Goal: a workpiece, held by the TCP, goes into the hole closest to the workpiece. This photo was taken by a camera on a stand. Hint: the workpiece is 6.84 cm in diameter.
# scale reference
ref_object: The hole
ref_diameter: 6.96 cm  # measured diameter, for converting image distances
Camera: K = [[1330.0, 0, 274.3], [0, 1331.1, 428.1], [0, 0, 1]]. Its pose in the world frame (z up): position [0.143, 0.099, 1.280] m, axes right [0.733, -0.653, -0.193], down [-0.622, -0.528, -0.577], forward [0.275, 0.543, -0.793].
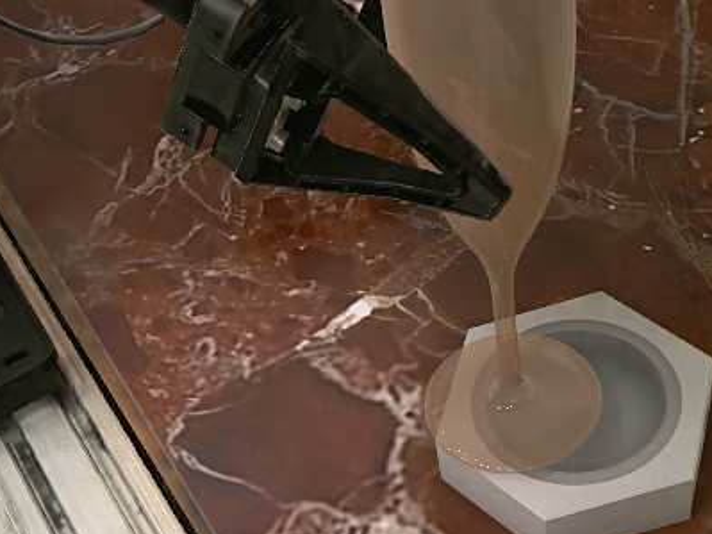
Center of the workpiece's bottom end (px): (512, 402)
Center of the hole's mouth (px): (574, 398)
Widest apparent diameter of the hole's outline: 181 px
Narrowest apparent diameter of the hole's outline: 142 px
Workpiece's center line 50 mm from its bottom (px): (504, 318)
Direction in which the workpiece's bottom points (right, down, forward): [0.19, 0.60, 0.78]
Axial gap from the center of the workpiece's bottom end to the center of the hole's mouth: 5.5 mm
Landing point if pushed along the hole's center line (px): (512, 411)
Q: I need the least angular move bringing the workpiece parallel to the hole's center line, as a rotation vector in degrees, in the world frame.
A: [1, -1, 0]
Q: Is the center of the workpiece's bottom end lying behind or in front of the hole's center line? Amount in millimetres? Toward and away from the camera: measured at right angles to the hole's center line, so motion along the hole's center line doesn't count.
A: In front, 4.4 mm
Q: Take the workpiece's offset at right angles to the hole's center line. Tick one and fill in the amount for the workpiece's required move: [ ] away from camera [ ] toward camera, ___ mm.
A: Away from camera, 4.4 mm
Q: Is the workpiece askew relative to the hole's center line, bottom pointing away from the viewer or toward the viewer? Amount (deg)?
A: Toward, 1°
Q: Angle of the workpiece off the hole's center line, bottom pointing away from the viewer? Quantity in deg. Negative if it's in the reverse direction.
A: -1
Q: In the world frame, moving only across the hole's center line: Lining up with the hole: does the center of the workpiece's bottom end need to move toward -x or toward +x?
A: +x
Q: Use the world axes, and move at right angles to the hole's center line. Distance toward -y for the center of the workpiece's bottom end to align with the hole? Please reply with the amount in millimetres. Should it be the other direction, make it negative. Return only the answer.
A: 14.2
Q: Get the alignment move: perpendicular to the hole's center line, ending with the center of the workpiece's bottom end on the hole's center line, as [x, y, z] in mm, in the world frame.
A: [19.9, -14.2, 0.0]
